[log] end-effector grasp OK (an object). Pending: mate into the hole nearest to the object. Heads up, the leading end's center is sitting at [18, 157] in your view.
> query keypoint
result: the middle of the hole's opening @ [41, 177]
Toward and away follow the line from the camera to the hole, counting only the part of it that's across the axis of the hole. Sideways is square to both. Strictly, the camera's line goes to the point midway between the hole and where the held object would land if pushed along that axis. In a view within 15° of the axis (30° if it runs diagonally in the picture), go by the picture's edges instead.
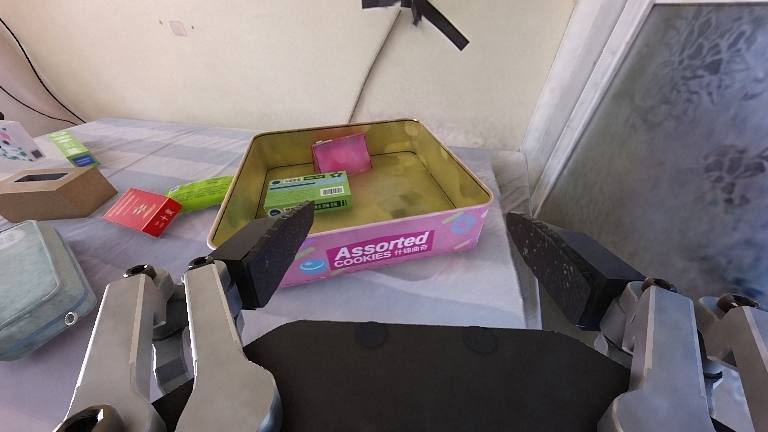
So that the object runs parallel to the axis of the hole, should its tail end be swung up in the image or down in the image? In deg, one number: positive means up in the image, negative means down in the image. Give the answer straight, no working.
-6
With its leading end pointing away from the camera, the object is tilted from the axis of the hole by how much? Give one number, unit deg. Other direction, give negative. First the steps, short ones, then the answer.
If it were straight, the object would be seen about 76° from end-on
It's seen about 69° from end-on
Its tail end leans 76 - 69 = 7° closer to the camera, so its leading end points farther from the camera
Final answer: +7
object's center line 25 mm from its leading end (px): [3, 140]
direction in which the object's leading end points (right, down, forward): [-0.14, 0.76, 0.63]
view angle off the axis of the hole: 73°
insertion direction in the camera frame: [0.02, 0.76, 0.65]
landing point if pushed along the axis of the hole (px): [39, 177]
